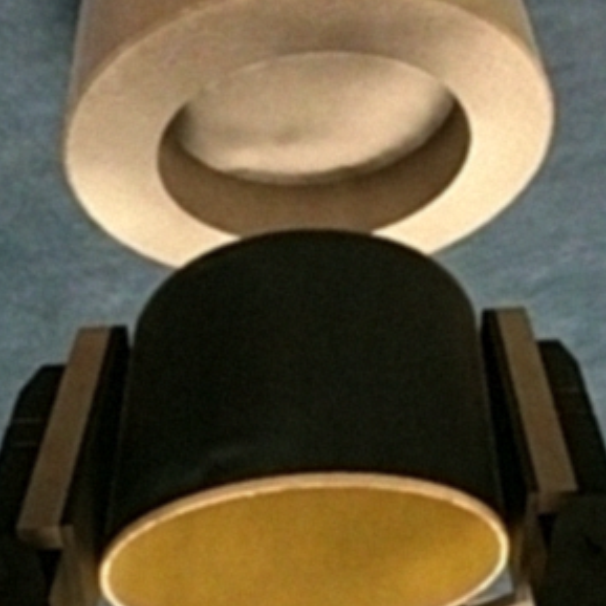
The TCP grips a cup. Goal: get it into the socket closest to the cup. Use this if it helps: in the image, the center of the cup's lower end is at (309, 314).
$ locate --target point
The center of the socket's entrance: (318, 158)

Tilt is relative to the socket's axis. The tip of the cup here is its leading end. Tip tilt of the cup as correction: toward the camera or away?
As correction, the tip should be tilted 4° toward the camera.
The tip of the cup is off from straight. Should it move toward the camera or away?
toward
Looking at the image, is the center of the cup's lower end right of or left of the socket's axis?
Left
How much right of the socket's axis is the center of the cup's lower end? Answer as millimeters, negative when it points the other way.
-3.9
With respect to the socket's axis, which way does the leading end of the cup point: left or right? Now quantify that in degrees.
3 deg right
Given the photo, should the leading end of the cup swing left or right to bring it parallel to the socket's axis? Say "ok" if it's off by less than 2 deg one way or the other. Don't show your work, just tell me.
Left
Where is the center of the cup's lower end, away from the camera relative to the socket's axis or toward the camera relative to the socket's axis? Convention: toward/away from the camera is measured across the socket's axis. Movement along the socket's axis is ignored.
Away
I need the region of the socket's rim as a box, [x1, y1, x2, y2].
[156, 51, 471, 244]
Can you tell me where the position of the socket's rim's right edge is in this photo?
(471, 143)
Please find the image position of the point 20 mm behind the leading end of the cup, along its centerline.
(309, 427)
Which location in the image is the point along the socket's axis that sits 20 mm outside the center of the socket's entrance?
(326, 249)
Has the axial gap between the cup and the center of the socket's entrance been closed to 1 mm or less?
No
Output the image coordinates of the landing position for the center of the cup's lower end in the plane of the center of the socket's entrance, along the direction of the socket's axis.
(299, 173)
